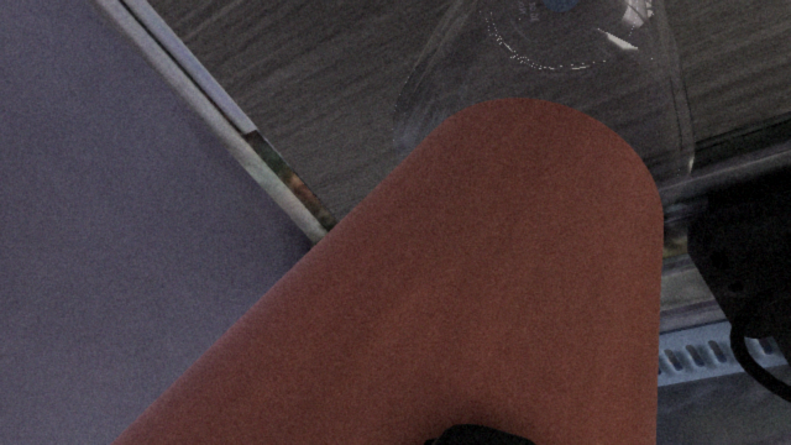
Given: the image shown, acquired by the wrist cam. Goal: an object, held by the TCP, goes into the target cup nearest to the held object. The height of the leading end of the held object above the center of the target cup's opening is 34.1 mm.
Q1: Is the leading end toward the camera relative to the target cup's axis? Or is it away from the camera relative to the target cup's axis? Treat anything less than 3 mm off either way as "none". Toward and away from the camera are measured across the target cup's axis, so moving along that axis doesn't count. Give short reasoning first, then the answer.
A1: Leading end at (533, 206), target cup at (536, 151)
Gap along the axis ≈ 34.1 mm
Pushed straight in, it lands at (547, 121)
Its miss has a component of 31.0 px toward the camera
Scale that way ≈ 2.88 px/mm
Offset = 31.0 / 2.88 = 10.8 mm
So: Toward
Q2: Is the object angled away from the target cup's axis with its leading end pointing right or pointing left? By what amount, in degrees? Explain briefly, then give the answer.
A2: Leading end at (533, 206)
50 mm back along its center line: (468, 349)
If it were straight, that would be at (505, 375)
The difference has a component of 40.5 px left
At about 5.11 px/mm, that's 40.5 / 5.11 = 7.9 mm
Its rear end leans asin(7.9 / 50) = 9° that way, so its leading end points right
So: 9 deg right
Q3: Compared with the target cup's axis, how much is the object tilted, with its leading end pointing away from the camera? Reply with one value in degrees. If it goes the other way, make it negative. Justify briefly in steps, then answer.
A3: If it were straight, the object would be seen about 43° from end-on
It's seen about 38° from end-on
Its rear end leans 43 - 38 = 5° toward the camera, so its leading end points away from the camera
So: 5
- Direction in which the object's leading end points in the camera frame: [0.38, -0.58, 0.72]
